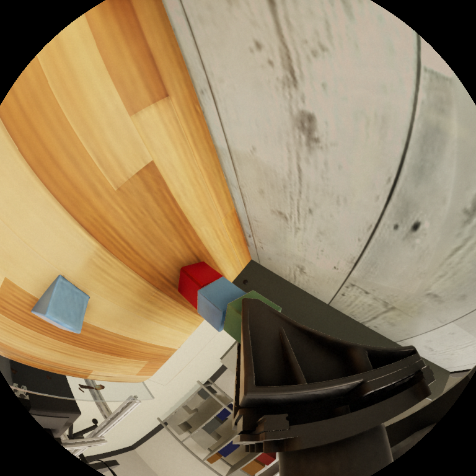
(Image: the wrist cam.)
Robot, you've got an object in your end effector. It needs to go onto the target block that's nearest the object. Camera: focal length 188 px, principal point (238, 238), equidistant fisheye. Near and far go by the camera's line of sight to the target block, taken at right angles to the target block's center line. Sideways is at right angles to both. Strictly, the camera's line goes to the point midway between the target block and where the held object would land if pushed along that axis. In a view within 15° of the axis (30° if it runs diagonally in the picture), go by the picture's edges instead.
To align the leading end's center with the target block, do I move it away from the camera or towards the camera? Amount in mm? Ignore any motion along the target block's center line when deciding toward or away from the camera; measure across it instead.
Unclear from this view: somewhere between 1.0 mm away and 11.0 mm away. A closer look or another angle would help.
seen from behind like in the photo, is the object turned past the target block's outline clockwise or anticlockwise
clockwise
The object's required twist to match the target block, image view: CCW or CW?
CCW
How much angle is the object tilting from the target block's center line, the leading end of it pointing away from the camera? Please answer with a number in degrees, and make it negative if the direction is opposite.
6
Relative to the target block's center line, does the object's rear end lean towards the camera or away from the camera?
towards
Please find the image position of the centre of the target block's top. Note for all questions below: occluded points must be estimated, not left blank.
(233, 314)
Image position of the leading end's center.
(237, 309)
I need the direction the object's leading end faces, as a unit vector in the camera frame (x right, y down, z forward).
[-0.72, -0.36, 0.60]
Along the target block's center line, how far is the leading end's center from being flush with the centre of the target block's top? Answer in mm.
1.9 mm
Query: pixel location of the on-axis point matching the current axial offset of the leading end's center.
(235, 315)
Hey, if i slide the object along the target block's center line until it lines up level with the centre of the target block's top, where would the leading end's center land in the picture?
(236, 308)
